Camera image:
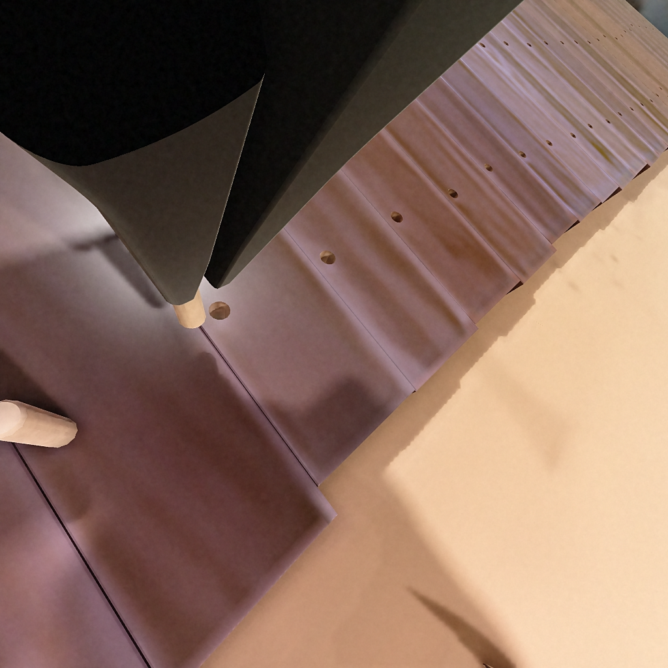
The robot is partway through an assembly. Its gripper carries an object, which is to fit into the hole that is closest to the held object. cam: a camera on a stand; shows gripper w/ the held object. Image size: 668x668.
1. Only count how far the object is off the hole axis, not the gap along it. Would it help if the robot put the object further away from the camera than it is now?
Yes
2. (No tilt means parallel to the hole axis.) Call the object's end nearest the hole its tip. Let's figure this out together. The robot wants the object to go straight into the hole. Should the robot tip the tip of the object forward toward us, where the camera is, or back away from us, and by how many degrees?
Back away from us, 14 degrees.
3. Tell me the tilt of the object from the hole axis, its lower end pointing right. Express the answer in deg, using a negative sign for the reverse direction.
6
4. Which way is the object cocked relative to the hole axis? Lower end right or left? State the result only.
right
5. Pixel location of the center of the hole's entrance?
[219, 310]
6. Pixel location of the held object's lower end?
[192, 319]
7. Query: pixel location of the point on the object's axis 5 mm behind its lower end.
[188, 305]
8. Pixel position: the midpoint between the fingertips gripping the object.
[182, 267]
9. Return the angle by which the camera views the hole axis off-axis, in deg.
27°
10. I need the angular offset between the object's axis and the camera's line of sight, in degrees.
40°
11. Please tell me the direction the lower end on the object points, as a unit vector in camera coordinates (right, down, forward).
[-0.17, 0.58, 0.80]
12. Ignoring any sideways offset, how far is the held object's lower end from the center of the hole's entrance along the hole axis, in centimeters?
0.96 cm
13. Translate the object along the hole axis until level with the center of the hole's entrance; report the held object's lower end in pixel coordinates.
[195, 336]
